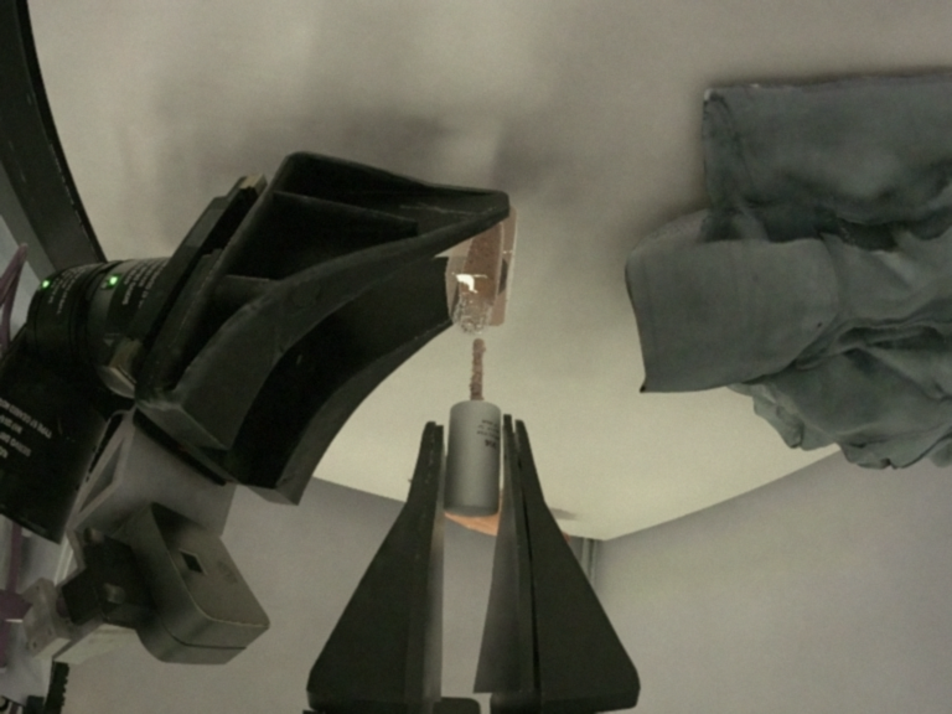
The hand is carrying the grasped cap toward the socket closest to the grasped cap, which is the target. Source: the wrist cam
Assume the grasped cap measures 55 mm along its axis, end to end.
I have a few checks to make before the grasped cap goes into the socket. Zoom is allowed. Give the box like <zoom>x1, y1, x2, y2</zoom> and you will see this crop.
<zoom>410, 290, 540, 420</zoom>
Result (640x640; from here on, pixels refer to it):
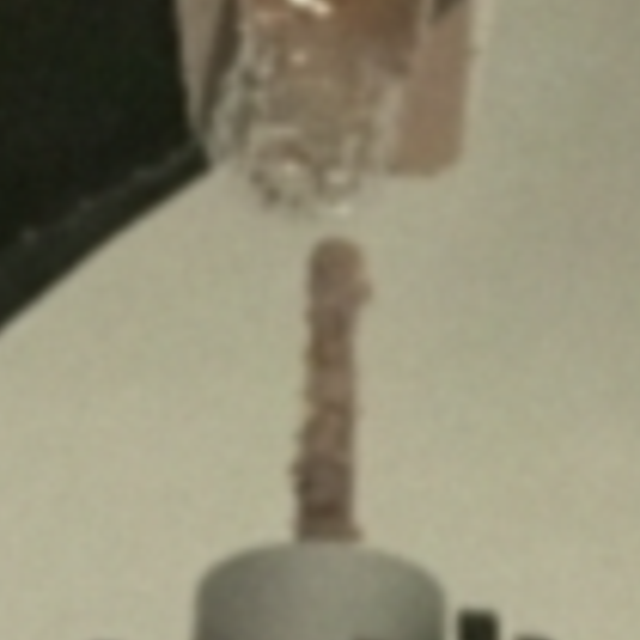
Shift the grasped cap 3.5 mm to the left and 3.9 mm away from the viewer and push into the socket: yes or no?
No. That move goes the wrong way. Tilt the grasped cap's back end 6° to the left, pivoting on its leading end. Shift the grasped cap 3.5 mm to the left and 3.9 mm toward the viewer. Then push it straight in.
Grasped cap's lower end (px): (338, 243)
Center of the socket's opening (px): (294, 181)
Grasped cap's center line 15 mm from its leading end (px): (329, 446)
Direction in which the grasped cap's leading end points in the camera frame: [0.04, -0.84, 0.55]
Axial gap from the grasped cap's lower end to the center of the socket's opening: 1.3 mm
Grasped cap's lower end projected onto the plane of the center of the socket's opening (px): (341, 227)
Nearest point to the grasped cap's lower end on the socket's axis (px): (291, 198)
